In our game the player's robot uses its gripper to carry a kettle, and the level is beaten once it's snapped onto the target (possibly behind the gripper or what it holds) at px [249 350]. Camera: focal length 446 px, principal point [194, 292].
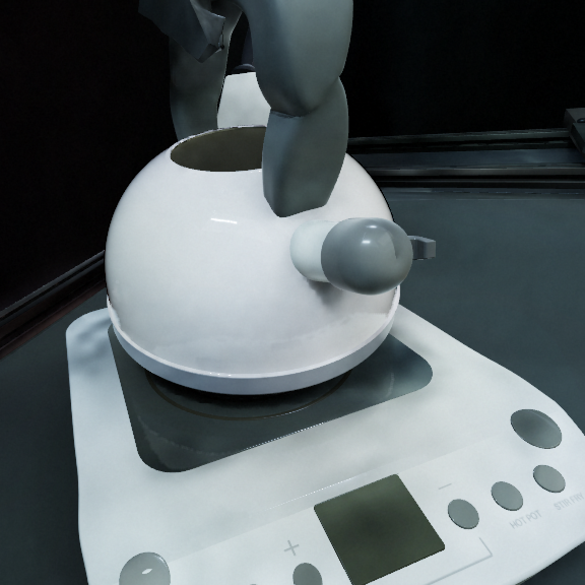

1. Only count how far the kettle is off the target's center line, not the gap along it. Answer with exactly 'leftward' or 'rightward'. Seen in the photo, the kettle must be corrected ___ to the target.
leftward
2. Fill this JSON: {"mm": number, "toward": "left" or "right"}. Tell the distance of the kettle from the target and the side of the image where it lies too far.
{"mm": 1.7, "toward": "right"}
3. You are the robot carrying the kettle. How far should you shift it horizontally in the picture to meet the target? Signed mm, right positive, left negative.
-1.7 mm
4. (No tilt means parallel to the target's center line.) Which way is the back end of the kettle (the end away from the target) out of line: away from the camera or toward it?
Toward it
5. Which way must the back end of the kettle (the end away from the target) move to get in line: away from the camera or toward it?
Away from the camera
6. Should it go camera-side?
Yes.
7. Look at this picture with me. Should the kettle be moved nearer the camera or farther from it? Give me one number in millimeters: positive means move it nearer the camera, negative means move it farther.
+21.9 mm
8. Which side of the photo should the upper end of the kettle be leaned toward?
The left.
